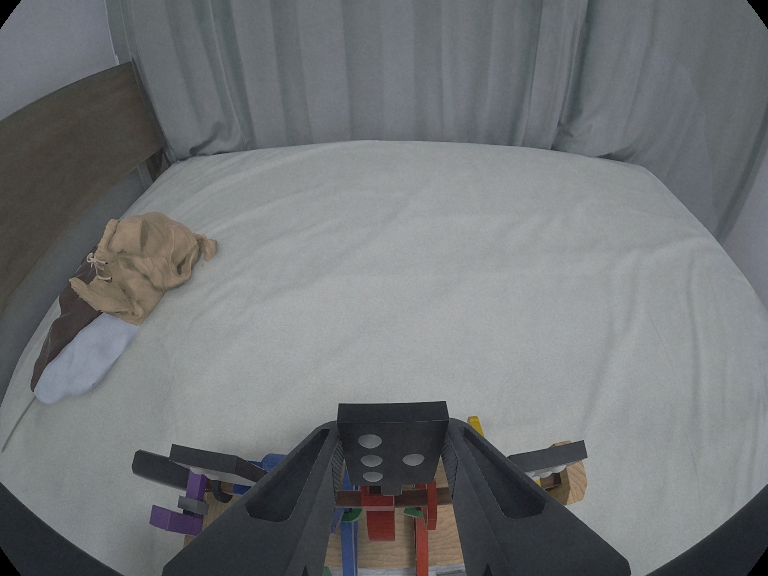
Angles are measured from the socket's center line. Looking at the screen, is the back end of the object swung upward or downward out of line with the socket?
upward
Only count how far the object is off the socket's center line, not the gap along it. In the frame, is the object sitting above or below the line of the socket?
Below
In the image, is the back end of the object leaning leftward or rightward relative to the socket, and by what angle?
Rightward, 2°
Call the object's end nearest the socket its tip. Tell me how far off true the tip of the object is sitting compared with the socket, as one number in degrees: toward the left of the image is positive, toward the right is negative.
2°
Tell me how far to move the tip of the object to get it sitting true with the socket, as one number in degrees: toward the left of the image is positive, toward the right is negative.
-2°
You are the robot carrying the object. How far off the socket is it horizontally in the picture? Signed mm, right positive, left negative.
+6.3 mm
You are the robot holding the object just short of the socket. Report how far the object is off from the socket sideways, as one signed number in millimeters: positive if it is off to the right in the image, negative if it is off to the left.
+6.3 mm
